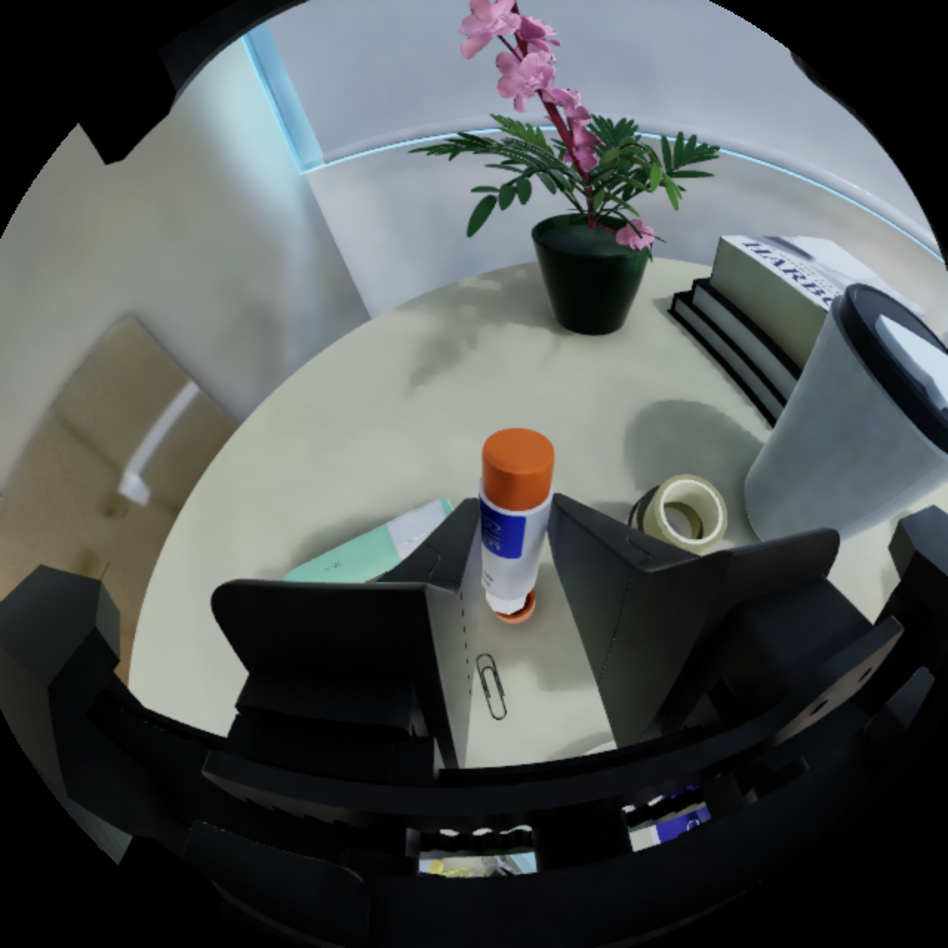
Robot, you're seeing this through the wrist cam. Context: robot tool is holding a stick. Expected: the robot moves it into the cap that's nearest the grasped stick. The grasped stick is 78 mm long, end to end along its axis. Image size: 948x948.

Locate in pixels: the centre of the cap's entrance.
(511, 596)
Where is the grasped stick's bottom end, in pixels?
(506, 596)
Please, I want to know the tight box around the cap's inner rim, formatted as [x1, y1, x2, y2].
[492, 577, 531, 615]
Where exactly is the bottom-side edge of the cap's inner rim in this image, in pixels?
(512, 615)
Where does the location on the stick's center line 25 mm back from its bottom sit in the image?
(509, 564)
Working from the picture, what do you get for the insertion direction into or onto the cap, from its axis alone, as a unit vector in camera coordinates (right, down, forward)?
[0.17, 0.50, 0.85]
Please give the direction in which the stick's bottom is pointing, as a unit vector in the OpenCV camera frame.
[0.03, 0.72, 0.69]
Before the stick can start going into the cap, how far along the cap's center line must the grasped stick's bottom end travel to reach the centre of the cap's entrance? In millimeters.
Can't tell exactly when looking along the axis: about 10 to 28 mm. A side view would settle it.
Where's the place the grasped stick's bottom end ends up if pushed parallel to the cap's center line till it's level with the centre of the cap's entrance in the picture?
(509, 604)
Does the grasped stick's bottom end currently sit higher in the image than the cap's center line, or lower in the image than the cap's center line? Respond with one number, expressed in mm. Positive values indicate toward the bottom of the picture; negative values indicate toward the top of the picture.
4
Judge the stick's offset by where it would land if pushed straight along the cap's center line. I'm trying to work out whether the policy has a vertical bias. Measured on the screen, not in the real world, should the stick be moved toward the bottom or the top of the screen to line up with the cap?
Top
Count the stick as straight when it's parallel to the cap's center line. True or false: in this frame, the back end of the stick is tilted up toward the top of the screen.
True
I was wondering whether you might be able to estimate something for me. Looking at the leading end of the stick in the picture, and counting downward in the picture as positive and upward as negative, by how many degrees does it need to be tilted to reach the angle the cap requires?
-15°
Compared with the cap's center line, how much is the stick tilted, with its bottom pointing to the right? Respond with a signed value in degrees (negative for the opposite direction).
-8
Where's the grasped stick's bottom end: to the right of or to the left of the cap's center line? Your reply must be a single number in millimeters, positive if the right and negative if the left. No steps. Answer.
-1
